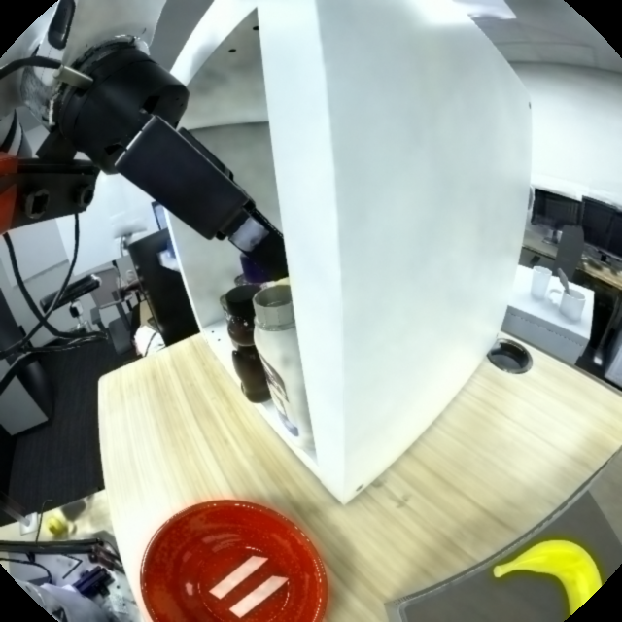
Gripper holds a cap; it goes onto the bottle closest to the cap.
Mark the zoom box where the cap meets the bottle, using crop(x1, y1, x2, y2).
crop(220, 230, 320, 330)
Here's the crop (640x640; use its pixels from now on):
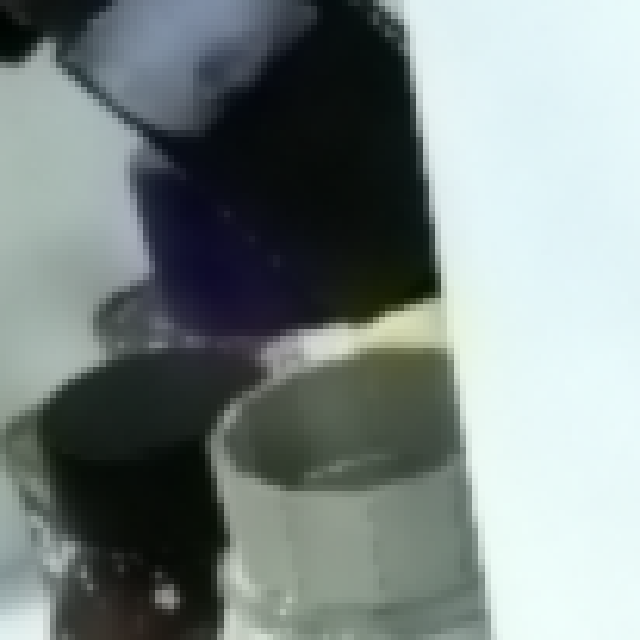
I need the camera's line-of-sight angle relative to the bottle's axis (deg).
63
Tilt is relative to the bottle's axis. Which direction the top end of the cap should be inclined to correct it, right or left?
It should be inclined to the right.
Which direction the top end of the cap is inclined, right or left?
It is inclined to the left.
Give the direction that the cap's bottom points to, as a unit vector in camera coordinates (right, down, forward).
[0.18, 0.88, 0.44]
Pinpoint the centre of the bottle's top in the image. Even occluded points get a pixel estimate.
[363, 417]
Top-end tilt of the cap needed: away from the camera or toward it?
The top end needs tilting 5° toward the camera.
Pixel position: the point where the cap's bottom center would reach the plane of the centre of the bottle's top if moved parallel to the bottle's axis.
[385, 449]
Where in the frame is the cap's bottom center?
[356, 263]
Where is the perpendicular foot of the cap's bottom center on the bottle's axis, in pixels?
[334, 237]
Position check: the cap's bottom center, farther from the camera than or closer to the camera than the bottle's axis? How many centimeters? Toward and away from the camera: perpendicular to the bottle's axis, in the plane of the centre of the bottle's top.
0.86 cm closer
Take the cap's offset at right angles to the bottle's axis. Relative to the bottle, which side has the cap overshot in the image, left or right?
Right
